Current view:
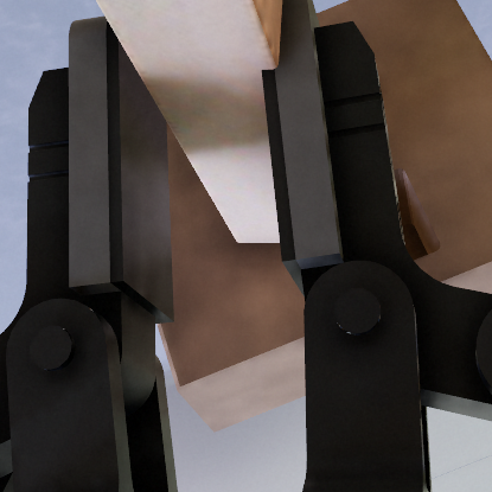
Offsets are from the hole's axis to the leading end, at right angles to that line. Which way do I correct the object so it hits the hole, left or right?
right
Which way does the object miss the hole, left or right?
left
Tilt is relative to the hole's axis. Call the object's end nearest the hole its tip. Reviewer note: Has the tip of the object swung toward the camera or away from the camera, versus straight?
The tip has swung 3° away from the camera.
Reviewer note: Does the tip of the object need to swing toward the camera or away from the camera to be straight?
The tip needs to swing 3° toward the camera.
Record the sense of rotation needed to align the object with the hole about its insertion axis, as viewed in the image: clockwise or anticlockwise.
anticlockwise
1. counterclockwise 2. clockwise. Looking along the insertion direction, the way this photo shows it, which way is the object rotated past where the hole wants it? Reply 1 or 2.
2
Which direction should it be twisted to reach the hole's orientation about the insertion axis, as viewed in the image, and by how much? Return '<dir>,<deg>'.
counterclockwise,24
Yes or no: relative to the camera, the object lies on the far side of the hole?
Yes
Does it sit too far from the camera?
Yes.
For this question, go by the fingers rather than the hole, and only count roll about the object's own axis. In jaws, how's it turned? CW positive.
+8°
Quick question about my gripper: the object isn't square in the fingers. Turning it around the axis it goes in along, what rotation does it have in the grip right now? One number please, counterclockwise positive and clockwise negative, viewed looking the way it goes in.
-8°
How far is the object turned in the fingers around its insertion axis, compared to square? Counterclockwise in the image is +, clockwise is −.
-8°
